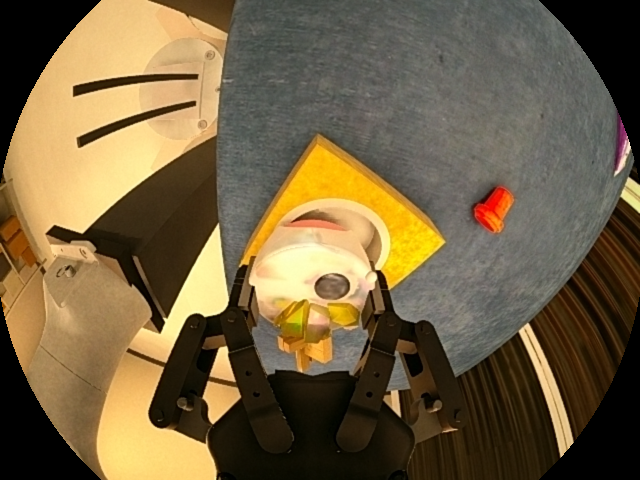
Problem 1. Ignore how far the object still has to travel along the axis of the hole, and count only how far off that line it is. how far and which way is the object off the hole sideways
13 mm left

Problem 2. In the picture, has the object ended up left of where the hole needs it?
Yes

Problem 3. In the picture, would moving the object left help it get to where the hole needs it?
No

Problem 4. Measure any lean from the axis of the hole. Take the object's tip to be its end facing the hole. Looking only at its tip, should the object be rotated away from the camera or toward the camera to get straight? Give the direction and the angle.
Toward the camera, 3.9°

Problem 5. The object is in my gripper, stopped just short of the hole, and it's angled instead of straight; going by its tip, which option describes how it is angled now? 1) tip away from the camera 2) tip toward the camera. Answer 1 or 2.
1
